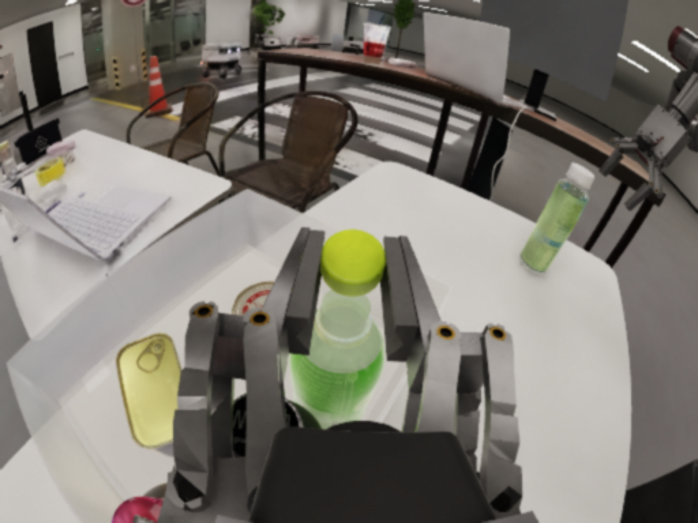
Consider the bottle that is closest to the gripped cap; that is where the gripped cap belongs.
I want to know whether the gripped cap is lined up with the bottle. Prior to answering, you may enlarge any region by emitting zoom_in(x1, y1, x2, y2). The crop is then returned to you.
zoom_in(280, 230, 420, 370)
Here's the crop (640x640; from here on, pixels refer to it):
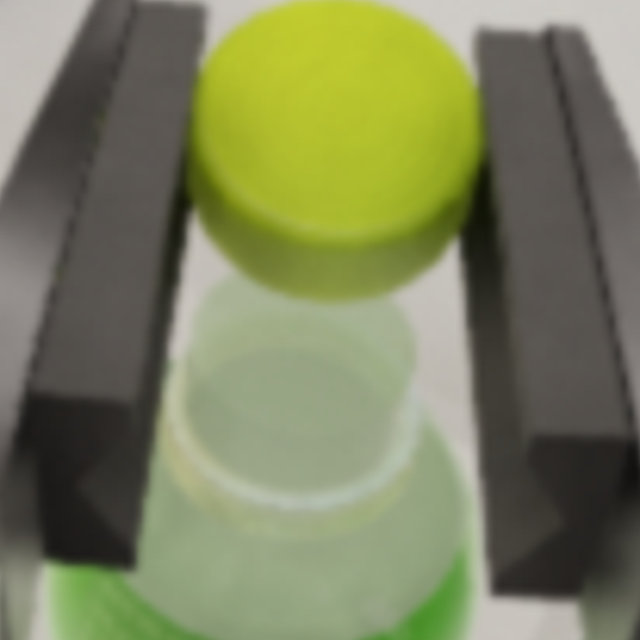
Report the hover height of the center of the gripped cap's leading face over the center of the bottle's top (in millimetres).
18.7 mm
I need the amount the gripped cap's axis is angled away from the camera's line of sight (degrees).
29°
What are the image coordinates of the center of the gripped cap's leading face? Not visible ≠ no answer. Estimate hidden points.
[330, 172]
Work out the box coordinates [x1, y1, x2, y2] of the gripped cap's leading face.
[187, 53, 470, 303]
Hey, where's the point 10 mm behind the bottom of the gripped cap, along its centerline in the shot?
[336, 124]
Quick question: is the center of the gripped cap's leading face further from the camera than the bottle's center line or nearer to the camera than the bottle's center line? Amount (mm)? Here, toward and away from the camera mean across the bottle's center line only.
further, 8.3 mm
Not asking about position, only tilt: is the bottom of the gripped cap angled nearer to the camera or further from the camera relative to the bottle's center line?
further
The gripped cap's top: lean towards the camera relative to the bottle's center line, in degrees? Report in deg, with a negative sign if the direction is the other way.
+17
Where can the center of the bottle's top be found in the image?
[304, 341]
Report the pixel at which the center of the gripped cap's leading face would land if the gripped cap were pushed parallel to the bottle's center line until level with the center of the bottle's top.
[311, 286]
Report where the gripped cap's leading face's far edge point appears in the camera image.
[349, 55]
